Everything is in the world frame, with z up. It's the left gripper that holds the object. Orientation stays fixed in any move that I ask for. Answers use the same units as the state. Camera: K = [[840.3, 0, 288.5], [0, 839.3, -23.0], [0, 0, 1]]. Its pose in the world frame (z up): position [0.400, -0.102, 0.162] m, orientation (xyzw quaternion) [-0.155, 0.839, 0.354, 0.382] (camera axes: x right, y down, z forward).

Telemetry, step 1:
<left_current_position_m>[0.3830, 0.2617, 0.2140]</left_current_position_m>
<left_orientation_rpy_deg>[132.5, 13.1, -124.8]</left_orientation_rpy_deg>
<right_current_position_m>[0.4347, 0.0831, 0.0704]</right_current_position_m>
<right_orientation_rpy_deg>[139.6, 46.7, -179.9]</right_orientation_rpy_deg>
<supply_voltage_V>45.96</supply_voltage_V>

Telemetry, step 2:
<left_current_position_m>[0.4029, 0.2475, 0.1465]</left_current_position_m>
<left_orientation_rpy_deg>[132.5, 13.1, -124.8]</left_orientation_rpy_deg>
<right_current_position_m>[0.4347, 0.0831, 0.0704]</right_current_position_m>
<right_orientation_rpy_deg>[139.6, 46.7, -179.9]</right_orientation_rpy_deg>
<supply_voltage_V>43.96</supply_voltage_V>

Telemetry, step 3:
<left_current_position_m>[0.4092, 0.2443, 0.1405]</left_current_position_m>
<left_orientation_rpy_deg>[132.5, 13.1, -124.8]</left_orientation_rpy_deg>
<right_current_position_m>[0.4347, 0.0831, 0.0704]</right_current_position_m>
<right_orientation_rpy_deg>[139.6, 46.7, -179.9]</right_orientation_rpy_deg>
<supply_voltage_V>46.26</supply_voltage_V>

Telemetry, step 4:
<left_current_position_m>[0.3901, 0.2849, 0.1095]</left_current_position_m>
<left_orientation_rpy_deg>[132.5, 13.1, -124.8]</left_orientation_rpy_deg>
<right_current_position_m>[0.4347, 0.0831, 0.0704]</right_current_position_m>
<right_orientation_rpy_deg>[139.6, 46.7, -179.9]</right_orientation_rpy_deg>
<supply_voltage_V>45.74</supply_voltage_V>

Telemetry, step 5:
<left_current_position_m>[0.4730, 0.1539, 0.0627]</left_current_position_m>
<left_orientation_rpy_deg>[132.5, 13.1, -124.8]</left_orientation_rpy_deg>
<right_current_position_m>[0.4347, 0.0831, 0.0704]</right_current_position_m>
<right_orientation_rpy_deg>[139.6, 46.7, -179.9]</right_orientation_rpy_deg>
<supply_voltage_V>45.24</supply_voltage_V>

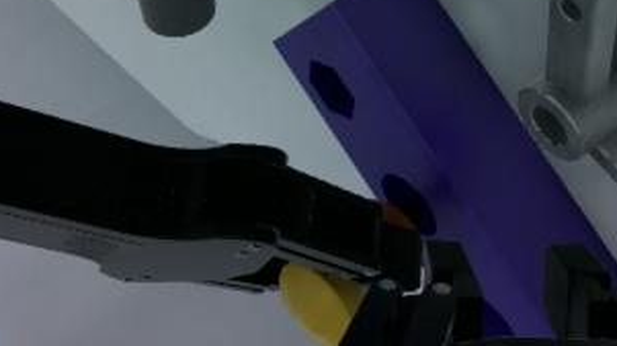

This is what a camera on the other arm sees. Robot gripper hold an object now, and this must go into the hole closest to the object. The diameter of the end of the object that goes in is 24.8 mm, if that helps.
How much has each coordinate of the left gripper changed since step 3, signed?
[0.0638, -0.0904, -0.0778]
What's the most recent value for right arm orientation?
[139.6, 46.7, -179.9]
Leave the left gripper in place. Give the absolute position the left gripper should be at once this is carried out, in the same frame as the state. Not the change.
[0.4730, 0.1539, 0.0627]
